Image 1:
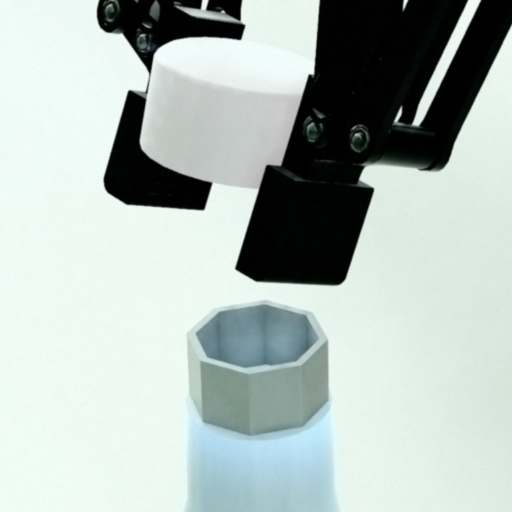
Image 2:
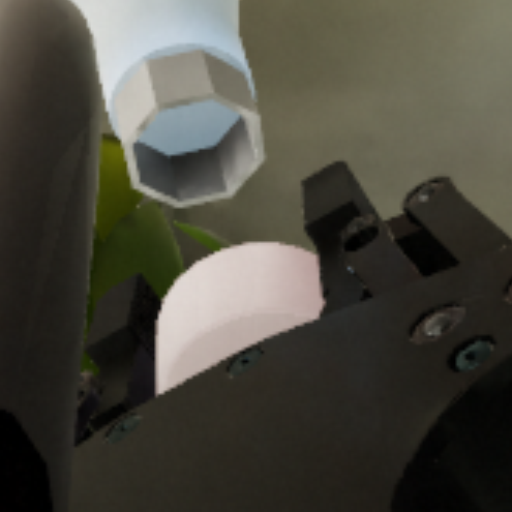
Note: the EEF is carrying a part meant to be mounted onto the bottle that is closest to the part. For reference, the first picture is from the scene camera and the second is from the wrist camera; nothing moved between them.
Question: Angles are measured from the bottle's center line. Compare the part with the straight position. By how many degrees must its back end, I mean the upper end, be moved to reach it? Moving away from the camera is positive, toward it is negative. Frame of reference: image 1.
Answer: -9°
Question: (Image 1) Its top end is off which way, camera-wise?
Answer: Away from the camera.
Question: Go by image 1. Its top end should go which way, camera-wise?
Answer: Toward the camera.
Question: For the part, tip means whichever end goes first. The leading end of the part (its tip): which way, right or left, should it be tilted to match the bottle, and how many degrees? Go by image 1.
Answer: Right, 11°
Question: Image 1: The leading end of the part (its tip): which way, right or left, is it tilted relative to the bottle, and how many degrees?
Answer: Left, 11°
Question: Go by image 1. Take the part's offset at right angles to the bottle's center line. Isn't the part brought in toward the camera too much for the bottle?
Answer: Yes
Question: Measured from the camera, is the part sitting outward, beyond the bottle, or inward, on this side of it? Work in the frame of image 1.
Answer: Inward
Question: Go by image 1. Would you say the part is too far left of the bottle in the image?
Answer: Yes
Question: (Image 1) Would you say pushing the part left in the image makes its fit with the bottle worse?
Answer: Yes
